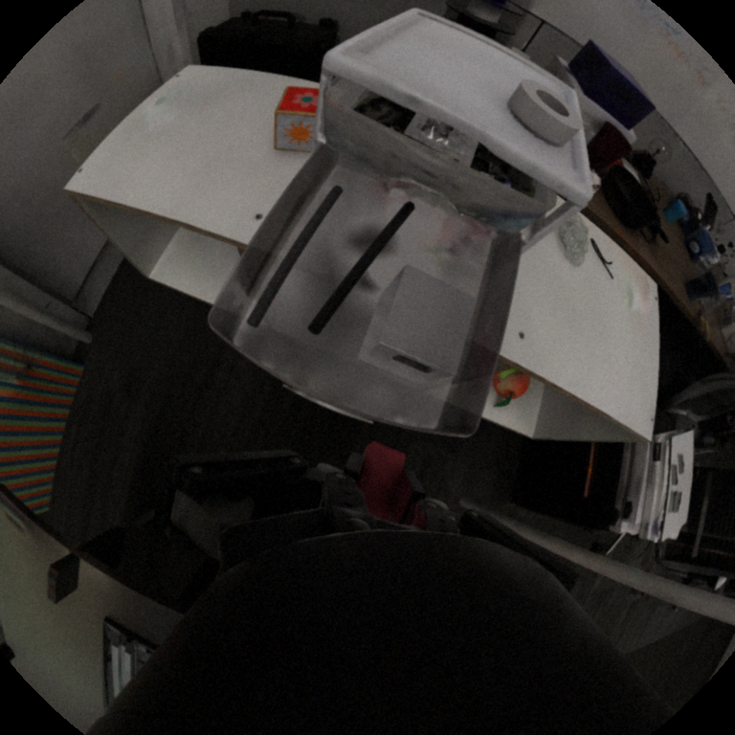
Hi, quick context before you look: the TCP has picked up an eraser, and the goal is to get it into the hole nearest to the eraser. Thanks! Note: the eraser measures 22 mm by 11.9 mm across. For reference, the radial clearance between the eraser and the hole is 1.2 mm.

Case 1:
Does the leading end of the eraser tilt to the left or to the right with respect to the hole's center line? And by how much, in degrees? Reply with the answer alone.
Left, 3 deg

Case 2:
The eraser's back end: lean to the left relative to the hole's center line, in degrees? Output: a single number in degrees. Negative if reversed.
-3

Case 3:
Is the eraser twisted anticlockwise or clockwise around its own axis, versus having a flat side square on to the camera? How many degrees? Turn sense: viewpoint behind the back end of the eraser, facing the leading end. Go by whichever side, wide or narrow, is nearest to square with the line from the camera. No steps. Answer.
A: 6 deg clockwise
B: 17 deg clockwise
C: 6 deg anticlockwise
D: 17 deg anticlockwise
B

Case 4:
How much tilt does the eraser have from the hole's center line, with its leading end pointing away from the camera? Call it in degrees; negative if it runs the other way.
+26

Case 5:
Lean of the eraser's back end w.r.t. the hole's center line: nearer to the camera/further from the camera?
Nearer

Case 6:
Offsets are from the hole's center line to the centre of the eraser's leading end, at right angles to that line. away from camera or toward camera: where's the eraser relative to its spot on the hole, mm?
away from camera, 7.7 mm

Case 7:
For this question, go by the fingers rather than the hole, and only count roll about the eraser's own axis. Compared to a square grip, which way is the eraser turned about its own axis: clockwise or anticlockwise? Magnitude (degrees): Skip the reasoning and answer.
Clockwise, 10 deg

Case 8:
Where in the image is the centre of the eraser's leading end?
(386, 449)

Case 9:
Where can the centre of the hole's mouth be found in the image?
(414, 364)

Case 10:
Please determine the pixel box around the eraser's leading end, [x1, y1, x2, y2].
[365, 439, 407, 459]

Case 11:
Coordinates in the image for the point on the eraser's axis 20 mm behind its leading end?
(377, 481)

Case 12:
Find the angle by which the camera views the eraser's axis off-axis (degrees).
65 deg

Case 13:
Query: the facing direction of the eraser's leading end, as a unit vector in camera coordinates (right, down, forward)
[0.28, -0.74, 0.62]

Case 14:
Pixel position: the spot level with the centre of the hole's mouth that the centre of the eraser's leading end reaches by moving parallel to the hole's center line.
(413, 367)
